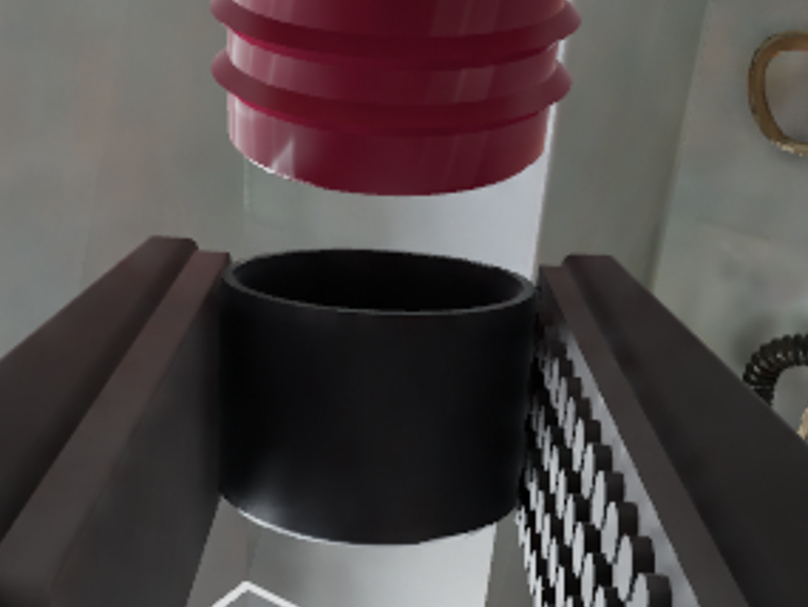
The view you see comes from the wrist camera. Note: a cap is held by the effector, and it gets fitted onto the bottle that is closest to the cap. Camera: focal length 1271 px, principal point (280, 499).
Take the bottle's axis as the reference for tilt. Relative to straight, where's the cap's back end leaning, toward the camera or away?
It's leaning toward the camera.
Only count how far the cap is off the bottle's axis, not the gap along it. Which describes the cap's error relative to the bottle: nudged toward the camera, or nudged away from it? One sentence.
It's nudged away from the camera.
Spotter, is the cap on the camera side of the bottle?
No
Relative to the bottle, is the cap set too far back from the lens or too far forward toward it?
Too far back from the lens, 7.0 mm.
